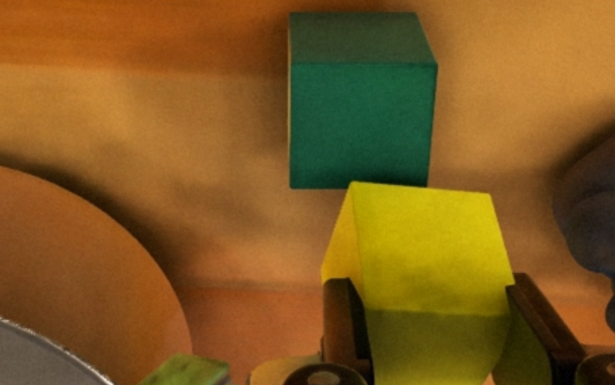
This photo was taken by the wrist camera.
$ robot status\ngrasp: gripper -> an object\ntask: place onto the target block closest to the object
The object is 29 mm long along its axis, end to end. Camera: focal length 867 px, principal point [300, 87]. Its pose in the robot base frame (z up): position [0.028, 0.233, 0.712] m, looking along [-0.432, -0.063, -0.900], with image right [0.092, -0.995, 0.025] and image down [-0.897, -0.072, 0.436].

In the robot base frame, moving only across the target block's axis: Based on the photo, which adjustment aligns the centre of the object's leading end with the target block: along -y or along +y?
+y
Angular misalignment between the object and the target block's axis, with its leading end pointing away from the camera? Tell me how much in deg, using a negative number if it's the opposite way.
-16
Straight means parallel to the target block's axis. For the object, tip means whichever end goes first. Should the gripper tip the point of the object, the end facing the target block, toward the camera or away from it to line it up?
Away from it
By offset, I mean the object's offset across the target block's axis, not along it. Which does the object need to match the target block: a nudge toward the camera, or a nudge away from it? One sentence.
It needs a nudge toward the camera.
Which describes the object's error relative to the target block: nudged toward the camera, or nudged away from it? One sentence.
It's nudged away from the camera.
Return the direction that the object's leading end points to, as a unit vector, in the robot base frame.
[0.27, 0.05, -0.96]
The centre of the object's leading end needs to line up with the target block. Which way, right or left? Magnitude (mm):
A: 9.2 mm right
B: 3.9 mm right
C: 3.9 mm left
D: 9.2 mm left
C
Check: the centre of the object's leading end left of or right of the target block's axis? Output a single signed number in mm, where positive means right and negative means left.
3.9
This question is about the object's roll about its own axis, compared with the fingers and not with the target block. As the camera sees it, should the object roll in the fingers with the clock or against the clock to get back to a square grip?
against the clock
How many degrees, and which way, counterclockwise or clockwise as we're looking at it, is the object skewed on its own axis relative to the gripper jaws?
10 degrees clockwise
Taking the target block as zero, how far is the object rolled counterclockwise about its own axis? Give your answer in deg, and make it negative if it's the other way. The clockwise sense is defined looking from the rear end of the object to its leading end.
-10
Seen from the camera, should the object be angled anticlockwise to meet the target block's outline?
Yes
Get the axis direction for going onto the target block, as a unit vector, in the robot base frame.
[0.00, 0.00, -1.00]
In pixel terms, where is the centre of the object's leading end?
[402, 231]
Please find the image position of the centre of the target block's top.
[361, 129]
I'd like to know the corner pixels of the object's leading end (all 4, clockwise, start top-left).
[350, 179], [490, 192], [447, 277], [320, 268]
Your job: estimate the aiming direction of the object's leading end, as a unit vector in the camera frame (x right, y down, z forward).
[-0.05, -0.67, 0.74]
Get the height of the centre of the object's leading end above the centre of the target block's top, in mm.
5.8 mm
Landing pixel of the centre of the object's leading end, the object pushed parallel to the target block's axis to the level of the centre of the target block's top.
[398, 215]
